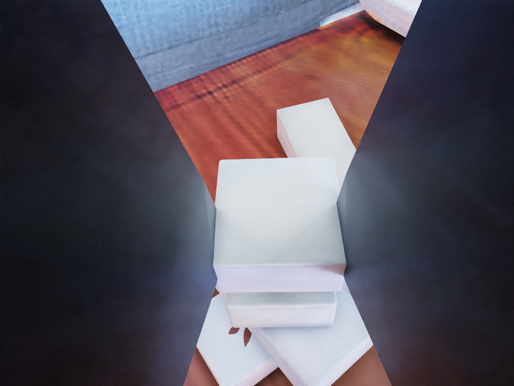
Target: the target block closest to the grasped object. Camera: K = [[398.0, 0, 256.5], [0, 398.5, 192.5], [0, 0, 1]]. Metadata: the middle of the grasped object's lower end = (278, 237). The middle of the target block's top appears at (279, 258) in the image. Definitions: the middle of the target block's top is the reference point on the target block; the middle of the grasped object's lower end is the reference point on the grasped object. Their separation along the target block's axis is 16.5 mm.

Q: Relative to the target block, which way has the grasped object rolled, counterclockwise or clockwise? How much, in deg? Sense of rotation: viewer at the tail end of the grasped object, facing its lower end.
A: Clockwise, 1.4 degrees

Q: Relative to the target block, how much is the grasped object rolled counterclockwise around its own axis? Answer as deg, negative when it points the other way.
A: -1.4

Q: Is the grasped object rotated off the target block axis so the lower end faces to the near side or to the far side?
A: Far side

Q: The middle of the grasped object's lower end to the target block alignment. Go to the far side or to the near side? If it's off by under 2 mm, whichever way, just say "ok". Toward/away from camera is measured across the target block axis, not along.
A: Far side

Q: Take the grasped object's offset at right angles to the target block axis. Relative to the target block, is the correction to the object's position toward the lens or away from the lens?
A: Away from the lens

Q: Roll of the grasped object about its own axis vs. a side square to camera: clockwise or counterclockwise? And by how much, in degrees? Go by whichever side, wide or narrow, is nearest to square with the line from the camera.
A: Clockwise, 1.3 degrees

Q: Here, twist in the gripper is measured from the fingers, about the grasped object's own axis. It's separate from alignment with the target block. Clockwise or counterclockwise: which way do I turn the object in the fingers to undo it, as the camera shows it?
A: counterclockwise

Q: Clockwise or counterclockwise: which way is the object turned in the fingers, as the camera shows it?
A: clockwise

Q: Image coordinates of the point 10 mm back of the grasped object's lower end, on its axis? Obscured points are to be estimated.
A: (277, 216)

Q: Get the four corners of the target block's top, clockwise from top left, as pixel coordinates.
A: (229, 219), (325, 215), (338, 305), (224, 308)

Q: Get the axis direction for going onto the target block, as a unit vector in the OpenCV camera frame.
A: [0.06, 0.65, 0.76]

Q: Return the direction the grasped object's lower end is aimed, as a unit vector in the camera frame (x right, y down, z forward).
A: [0.06, 0.59, 0.80]

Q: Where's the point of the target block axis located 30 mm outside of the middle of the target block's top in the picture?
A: (277, 192)

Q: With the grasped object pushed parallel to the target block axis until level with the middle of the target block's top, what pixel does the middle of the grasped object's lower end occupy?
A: (279, 270)
